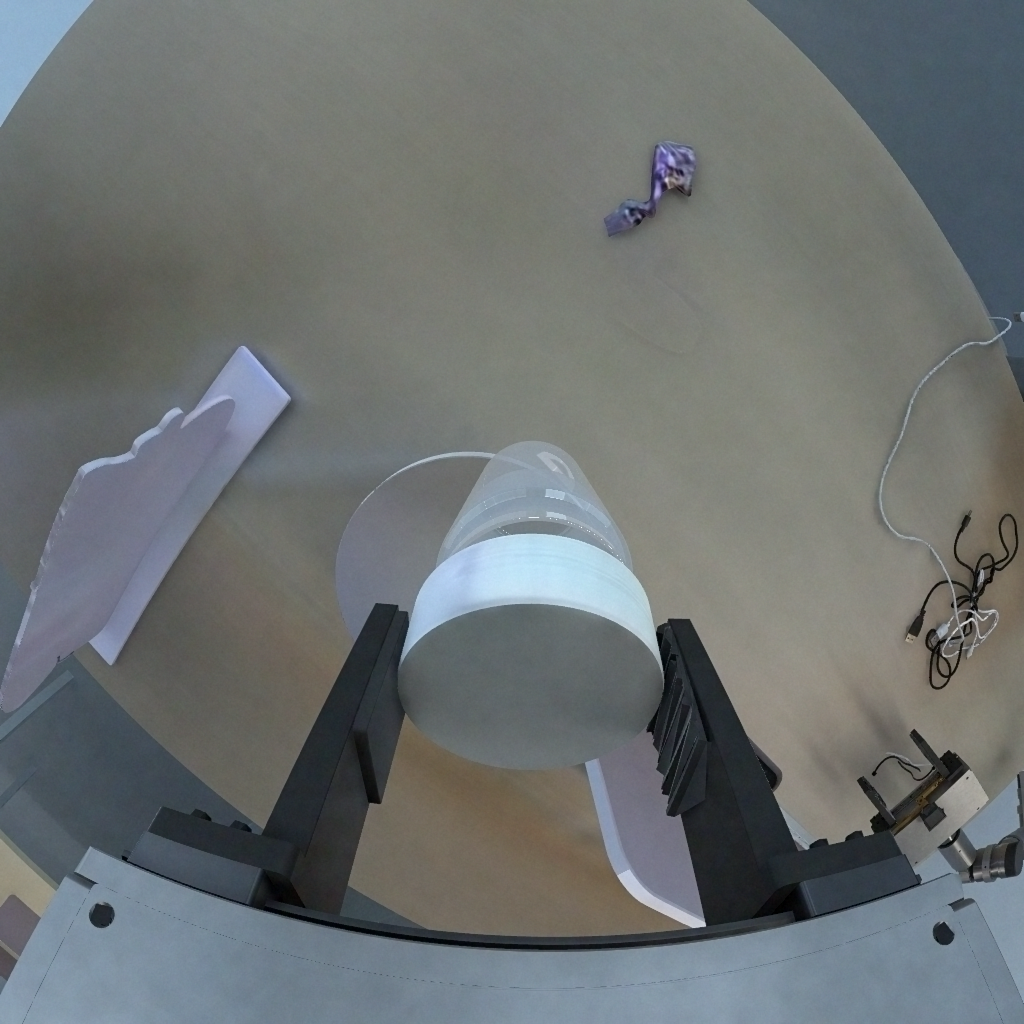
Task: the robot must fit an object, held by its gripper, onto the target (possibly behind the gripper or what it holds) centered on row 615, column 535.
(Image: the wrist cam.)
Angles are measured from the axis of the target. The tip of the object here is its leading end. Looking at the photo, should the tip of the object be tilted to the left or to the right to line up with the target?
To the left.

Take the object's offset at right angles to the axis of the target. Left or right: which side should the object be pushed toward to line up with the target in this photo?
right

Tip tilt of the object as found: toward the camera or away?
As found, the tip is tilted 15.2° toward the camera.

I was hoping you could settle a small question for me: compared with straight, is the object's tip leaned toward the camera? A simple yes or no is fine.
Yes

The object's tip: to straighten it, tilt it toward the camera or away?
Away, by 15.2°.
